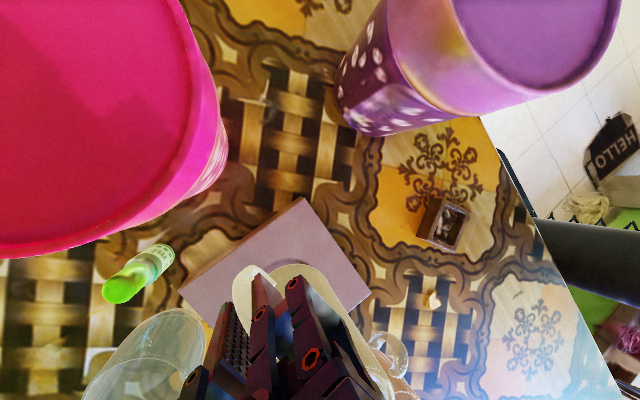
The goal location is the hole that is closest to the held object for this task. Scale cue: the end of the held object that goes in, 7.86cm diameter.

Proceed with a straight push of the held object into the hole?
Not yet. Tilt the held object's back end 2° closer to the camera, pivoting on its leading end. Move the held object 4.0 mm left and 5.5 mm farther from the camera. Then slide it straight in.
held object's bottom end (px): x=293, y=302
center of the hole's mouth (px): x=286, y=293
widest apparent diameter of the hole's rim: 75 px
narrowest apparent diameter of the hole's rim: 67 px
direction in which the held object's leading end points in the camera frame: [-0.27, -0.11, 0.96]
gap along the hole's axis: 33.5 mm
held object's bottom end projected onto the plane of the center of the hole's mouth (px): x=288, y=288
